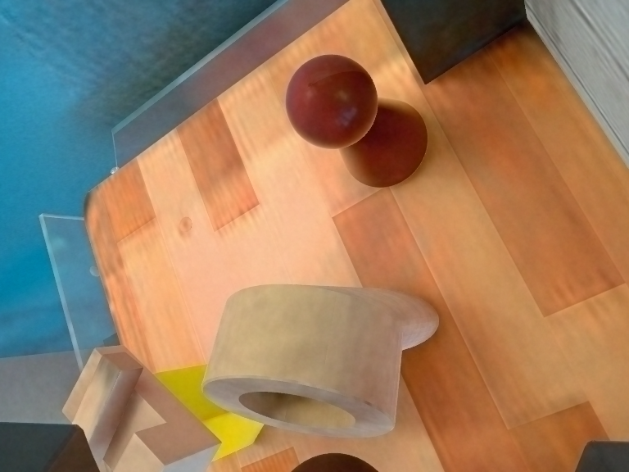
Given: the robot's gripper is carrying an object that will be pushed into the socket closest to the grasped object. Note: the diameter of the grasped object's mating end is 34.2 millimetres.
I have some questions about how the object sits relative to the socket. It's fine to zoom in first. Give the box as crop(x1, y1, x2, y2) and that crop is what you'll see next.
crop(170, 102, 540, 472)
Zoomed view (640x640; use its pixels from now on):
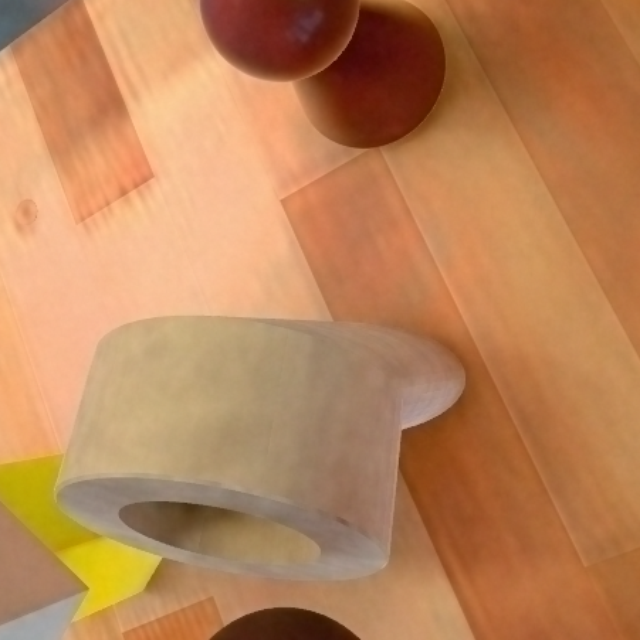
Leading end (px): [294, 609]
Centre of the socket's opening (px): [218, 535]
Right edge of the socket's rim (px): [320, 554]
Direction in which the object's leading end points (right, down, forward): [0.10, -0.84, 0.54]
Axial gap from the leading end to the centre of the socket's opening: 11 mm
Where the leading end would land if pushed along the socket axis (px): [303, 543]
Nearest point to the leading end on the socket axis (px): [206, 598]
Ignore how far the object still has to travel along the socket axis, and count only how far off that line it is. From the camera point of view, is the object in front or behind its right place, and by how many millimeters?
In front, 6 mm
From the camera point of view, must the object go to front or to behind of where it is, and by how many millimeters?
To behind, 6 mm
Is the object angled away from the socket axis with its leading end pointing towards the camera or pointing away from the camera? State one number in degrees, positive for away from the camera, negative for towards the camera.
1
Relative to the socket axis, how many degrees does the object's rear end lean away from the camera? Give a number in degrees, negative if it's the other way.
-1
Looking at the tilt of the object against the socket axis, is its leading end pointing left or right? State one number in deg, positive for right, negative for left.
-5
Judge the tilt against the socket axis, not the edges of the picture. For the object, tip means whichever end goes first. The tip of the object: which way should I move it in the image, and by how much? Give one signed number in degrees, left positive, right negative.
-5°
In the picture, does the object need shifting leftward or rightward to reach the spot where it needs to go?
It needs shifting leftward.
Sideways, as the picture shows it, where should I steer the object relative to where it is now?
Further left
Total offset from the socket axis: 16 mm
